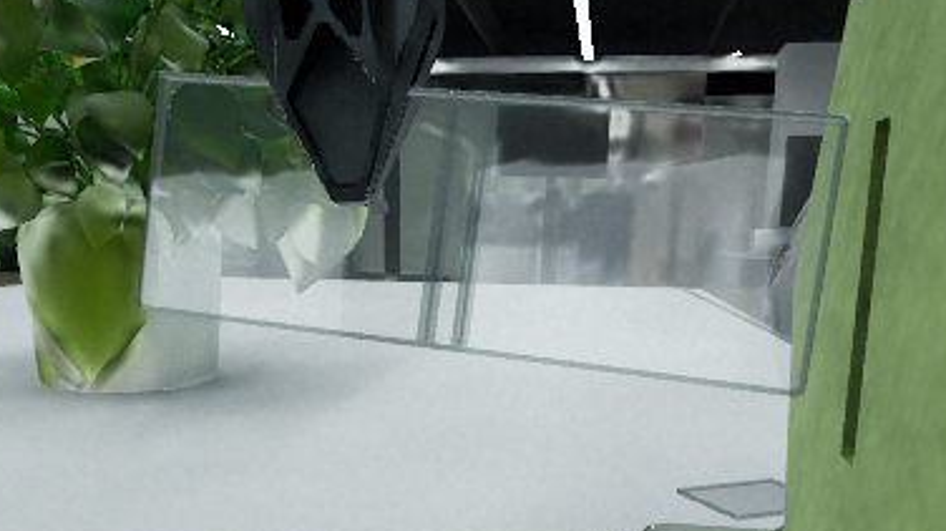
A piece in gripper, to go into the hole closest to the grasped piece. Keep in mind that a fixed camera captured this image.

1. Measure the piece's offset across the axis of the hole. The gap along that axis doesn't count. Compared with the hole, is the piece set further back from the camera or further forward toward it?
Further back
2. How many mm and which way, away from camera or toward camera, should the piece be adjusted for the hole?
9.0 mm toward the camera.
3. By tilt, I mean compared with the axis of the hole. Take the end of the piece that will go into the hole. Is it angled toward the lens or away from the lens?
Toward the lens
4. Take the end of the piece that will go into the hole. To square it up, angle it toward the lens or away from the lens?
Away from the lens
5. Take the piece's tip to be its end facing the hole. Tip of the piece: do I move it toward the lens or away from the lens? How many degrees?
Away from the lens, 4.1°
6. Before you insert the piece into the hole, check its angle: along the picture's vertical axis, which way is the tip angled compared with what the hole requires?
Down
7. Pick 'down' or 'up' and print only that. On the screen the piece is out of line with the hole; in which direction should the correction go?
down
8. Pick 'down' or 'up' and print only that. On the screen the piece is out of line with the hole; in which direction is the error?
up
